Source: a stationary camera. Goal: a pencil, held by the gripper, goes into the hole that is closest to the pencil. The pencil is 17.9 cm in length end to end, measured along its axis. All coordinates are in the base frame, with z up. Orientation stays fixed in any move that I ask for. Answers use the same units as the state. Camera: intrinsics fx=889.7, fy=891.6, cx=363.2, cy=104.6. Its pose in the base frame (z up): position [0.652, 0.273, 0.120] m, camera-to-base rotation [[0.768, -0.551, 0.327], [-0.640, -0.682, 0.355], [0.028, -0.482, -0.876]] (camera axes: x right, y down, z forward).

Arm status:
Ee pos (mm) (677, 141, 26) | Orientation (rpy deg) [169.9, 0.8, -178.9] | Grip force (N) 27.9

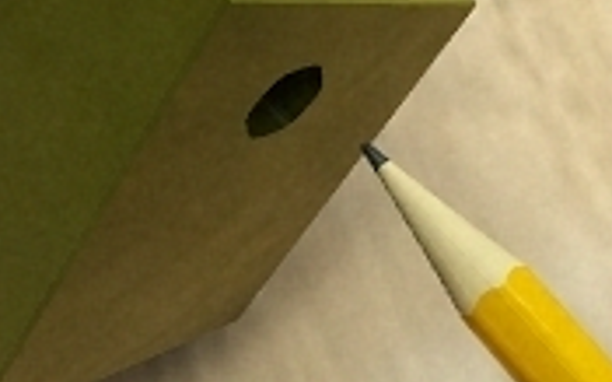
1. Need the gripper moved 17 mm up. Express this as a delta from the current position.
(0, 0, 17)

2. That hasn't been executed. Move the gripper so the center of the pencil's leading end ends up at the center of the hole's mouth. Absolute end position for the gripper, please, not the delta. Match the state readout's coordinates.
(673, 147, 30)

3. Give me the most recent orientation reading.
[169.9, 0.8, -178.9]
